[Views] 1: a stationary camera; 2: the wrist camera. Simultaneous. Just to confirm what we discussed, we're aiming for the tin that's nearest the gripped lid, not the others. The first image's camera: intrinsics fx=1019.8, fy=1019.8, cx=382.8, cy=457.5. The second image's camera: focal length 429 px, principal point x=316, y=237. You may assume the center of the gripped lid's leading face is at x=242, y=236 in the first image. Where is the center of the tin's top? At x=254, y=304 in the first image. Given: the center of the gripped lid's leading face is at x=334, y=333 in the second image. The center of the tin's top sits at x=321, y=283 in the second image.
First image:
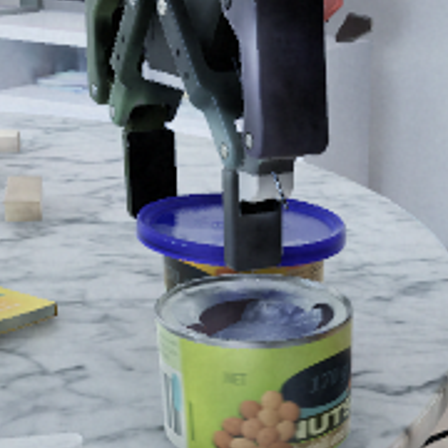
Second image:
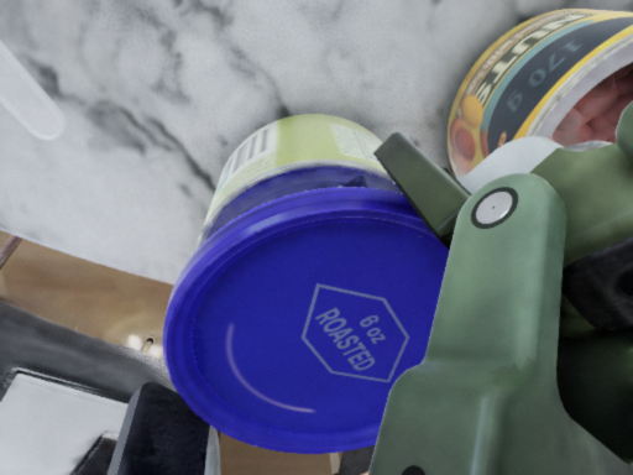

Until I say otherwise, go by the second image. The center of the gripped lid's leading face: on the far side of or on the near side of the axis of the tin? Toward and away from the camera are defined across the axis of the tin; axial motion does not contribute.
near side
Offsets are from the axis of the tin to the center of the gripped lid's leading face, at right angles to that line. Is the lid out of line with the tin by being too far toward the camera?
Yes
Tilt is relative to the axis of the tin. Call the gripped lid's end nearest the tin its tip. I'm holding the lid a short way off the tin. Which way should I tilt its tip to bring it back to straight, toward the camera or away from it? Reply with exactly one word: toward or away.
away
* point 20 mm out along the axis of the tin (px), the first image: x=254, y=259
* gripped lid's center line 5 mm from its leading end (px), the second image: x=337, y=347
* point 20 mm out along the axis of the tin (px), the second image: x=328, y=323
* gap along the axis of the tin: 0.0296 m
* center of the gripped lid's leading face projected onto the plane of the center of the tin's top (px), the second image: x=322, y=271
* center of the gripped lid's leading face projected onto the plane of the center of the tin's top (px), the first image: x=243, y=303
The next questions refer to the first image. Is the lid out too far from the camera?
Yes
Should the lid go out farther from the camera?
No
